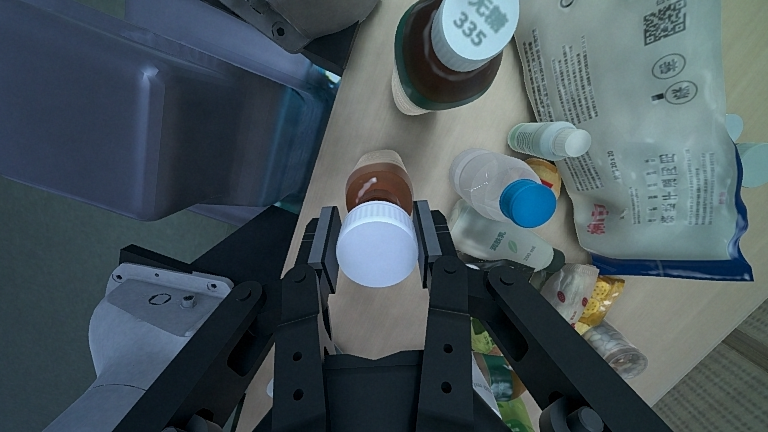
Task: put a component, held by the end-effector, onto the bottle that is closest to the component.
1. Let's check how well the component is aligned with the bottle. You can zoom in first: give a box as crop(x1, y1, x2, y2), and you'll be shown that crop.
crop(300, 140, 440, 280)
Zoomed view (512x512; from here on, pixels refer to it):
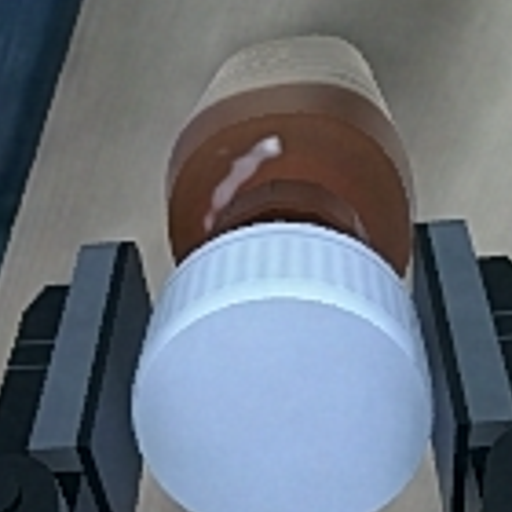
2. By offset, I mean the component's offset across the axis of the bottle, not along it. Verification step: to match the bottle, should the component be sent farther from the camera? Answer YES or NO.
YES
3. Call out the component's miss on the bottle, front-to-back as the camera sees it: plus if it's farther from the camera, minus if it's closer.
-6.2 mm
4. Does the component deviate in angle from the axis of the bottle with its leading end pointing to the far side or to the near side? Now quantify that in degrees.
near side, 7.4°
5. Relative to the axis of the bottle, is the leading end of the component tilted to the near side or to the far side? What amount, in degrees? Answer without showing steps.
near side, 7.4°
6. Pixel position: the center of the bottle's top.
[286, 286]
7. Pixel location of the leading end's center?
[285, 340]
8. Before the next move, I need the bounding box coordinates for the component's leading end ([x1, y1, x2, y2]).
[152, 218, 418, 448]
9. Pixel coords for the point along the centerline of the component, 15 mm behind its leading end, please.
[283, 399]
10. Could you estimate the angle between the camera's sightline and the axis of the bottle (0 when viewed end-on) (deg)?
20.2°
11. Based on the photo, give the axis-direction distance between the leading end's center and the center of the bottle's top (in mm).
39.5 mm
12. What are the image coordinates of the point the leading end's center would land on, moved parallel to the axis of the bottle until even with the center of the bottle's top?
[291, 255]
